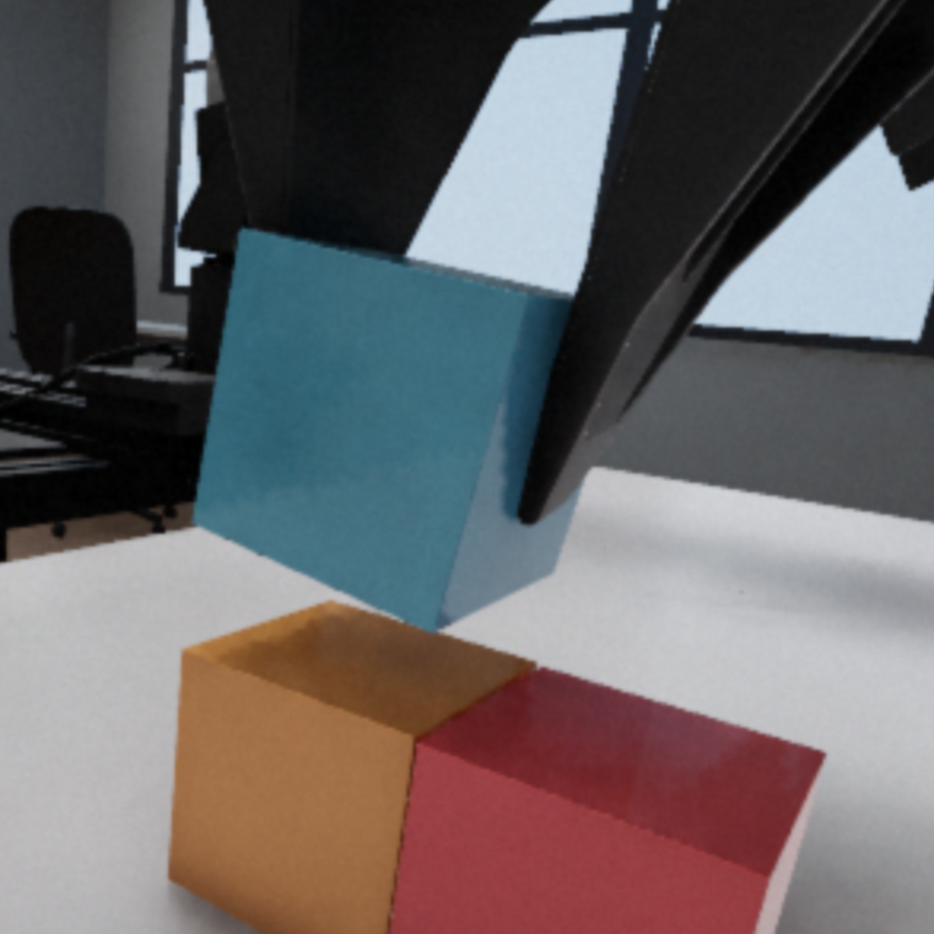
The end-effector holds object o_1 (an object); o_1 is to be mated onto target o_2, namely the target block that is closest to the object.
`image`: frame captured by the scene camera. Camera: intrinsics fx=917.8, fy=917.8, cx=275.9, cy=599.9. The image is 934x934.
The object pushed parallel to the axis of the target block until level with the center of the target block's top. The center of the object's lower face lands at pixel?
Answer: (366, 655)
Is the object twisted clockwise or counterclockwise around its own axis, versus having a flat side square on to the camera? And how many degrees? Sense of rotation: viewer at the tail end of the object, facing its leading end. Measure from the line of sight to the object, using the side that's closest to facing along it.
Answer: clockwise, 27°
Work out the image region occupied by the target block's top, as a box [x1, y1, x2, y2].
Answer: [178, 598, 540, 738]
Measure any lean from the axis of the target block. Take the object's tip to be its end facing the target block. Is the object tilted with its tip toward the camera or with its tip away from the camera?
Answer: It's tilted 5° with its tip away from the camera.
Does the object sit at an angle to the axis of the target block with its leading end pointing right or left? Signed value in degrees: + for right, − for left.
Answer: -7
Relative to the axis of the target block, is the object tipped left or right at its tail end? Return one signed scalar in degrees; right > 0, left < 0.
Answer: +7
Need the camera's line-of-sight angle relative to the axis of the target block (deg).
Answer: 70°
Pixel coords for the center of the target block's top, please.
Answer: (365, 655)
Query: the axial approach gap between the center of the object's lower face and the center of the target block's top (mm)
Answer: 16.6 mm
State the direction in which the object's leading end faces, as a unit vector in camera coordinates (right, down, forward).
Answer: [-0.19, 0.90, 0.39]
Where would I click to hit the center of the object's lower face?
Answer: (379, 550)
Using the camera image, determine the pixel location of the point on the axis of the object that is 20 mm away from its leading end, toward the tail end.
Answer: (412, 417)
